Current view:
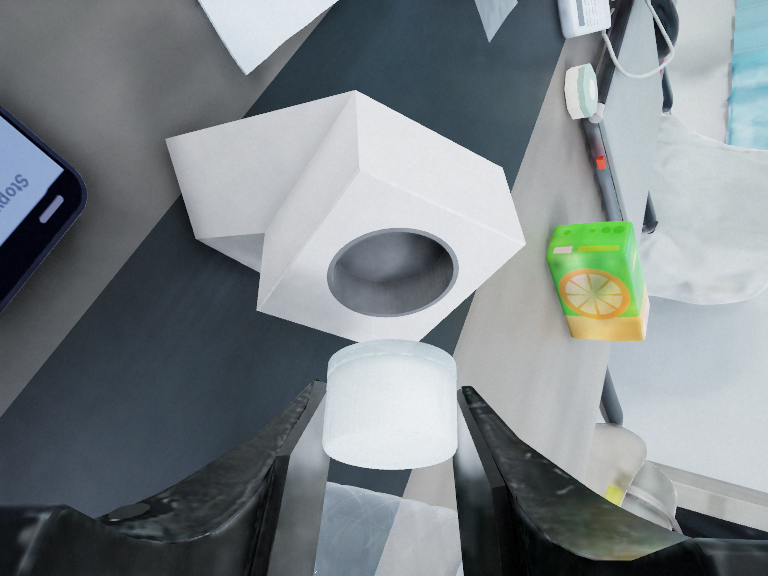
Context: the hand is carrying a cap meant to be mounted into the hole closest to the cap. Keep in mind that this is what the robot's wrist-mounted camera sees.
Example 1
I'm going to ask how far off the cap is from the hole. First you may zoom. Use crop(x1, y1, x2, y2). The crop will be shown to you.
crop(170, 110, 570, 510)
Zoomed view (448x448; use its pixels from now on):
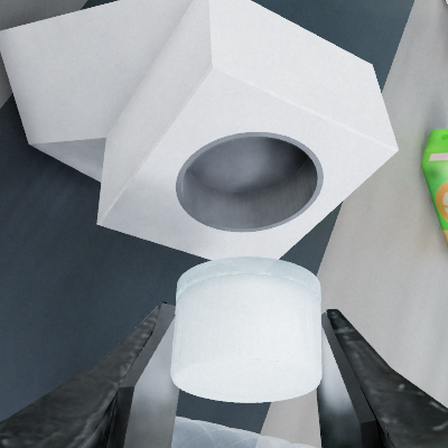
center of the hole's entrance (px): [249, 186]
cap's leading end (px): [248, 289]
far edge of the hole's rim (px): [252, 228]
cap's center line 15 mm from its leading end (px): [247, 355]
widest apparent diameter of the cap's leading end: 144 px
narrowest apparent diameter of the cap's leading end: 60 px
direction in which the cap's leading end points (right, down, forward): [0.03, -0.85, 0.53]
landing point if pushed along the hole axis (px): [241, 204]
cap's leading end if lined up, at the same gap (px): [257, 272]
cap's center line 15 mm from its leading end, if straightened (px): [253, 351]
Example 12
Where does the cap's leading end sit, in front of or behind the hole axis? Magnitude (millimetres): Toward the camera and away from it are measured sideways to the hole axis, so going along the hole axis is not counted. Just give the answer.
6.5 mm behind
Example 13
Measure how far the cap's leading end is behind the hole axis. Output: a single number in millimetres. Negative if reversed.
6.5
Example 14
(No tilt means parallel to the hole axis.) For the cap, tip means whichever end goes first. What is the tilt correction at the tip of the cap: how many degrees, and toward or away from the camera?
8° away from the camera
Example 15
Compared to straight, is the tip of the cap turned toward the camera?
Yes
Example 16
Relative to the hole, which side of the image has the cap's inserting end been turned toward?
Right
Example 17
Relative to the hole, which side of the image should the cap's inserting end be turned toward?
Left
